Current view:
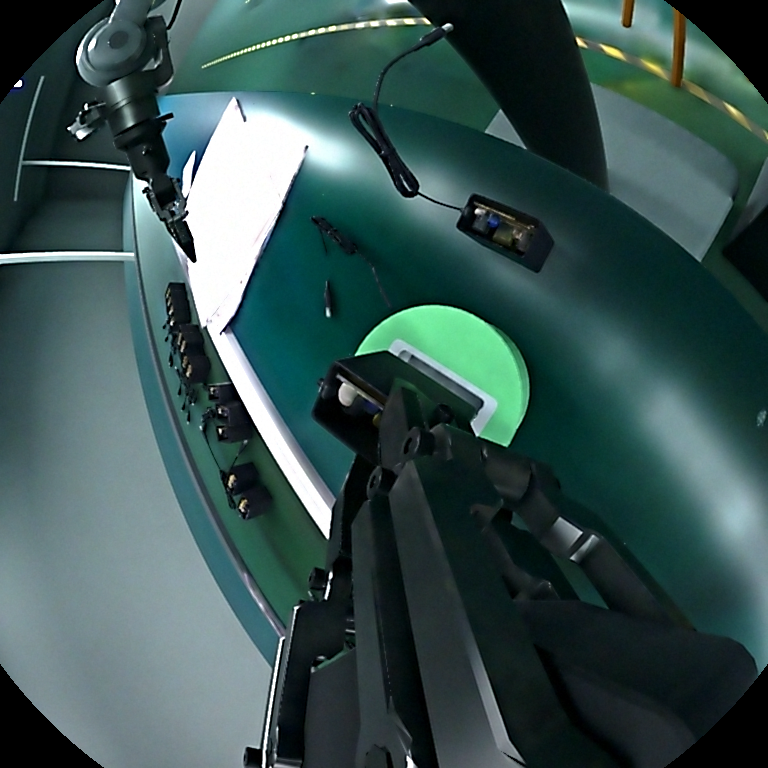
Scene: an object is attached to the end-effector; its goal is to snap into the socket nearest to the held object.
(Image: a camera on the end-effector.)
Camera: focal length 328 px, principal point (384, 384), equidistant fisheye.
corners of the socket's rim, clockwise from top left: (402, 347), (486, 401), (456, 447), (376, 392)
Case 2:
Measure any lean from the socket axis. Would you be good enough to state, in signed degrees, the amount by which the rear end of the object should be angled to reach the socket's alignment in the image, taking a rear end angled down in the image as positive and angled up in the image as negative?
-8°
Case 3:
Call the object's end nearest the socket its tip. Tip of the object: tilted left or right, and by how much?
Right by 7°
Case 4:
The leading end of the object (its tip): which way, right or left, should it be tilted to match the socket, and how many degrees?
Left, 7°
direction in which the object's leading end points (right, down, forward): [0.45, -0.18, 0.87]
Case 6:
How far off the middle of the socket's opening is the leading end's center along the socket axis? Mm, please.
Can't tell exactly when looking along the axis: about 18 to 36 mm. A side view would help.
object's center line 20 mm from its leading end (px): (398, 413)
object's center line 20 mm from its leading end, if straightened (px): (404, 406)
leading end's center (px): (417, 401)
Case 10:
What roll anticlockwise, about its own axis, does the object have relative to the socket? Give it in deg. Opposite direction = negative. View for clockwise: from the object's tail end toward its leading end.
0
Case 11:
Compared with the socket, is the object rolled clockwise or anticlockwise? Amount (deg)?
0°
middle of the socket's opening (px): (429, 397)
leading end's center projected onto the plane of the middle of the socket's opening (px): (429, 397)
